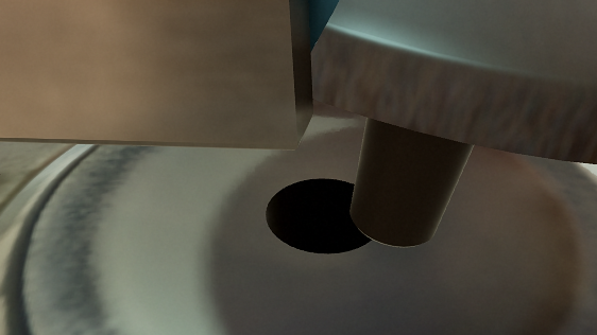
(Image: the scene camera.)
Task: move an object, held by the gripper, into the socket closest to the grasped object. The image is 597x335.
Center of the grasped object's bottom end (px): (391, 223)
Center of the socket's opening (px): (324, 213)
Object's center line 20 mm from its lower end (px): (423, 115)
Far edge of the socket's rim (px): (329, 178)
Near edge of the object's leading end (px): (391, 249)
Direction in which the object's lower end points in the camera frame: [-0.13, 0.80, 0.59]
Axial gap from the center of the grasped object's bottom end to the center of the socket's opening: 3.1 mm
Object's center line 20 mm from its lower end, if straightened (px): (405, 119)
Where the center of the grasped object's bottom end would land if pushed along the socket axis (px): (389, 236)
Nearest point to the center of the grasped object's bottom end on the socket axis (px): (324, 200)
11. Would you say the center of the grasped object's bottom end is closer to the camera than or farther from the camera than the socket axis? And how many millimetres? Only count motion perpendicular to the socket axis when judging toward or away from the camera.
4.8 mm closer
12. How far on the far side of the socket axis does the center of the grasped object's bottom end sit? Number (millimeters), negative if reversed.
-4.8
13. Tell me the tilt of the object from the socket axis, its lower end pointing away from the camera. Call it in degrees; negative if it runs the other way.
-6
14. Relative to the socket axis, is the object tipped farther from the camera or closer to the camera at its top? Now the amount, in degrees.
6 deg farther
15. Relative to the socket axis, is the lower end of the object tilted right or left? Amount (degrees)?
8 deg left
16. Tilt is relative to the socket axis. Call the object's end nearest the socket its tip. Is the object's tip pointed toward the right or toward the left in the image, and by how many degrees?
Toward the left, 8°
